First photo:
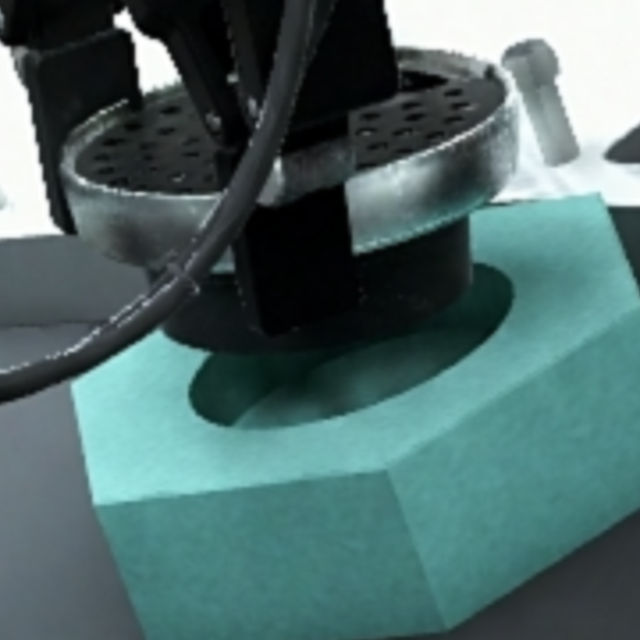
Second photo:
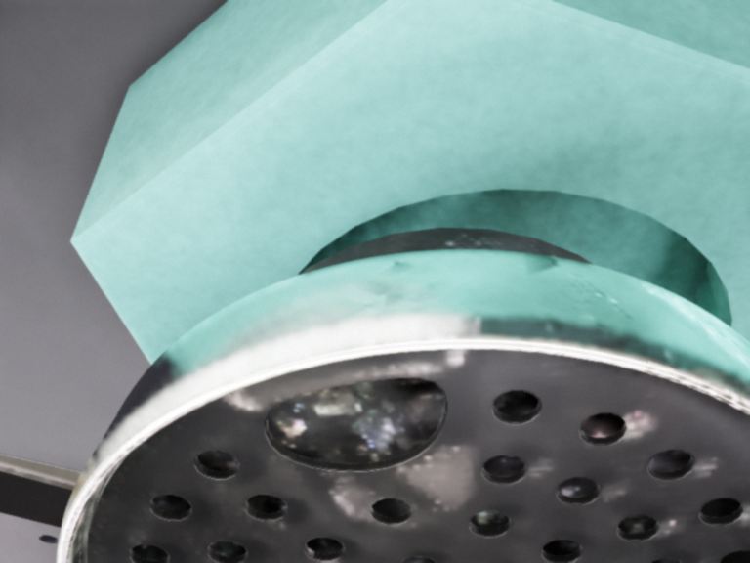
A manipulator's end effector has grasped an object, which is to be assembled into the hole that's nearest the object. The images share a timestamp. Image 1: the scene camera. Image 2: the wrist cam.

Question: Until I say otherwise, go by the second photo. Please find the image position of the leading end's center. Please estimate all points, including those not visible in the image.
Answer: (449, 399)
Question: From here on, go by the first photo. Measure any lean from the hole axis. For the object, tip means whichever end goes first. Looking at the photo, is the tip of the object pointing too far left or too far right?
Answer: It's pointing too far left.
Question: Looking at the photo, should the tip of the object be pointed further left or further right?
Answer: It should be pointed further right.
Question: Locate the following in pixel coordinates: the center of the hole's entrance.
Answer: (350, 343)
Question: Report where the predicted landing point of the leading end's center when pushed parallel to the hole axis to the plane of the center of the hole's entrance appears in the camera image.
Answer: (329, 337)
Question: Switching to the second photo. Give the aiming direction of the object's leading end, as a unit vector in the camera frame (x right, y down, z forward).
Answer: [0.05, -0.61, 0.79]
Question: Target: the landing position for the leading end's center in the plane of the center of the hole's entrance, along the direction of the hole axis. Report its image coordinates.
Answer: (448, 354)
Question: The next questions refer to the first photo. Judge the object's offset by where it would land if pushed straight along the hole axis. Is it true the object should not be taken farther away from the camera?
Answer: Yes
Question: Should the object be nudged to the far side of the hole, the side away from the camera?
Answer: No
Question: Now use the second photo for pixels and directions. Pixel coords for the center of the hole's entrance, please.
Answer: (498, 351)
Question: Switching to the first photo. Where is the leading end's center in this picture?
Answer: (315, 300)
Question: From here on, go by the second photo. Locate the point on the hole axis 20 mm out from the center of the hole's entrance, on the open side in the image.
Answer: (505, 468)
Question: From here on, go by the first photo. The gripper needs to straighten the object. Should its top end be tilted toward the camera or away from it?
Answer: toward
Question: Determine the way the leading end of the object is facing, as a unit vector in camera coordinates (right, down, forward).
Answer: [0.18, 0.93, 0.32]
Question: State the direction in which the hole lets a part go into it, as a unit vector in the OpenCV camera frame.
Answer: [0.36, 0.86, 0.37]
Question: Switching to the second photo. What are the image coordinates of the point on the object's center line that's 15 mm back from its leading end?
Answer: (451, 480)
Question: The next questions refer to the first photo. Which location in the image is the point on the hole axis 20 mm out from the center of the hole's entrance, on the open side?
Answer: (316, 253)
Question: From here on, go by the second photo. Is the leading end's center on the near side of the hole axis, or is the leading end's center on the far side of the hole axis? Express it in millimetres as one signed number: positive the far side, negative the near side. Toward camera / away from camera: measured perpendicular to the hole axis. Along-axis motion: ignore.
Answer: 0.4
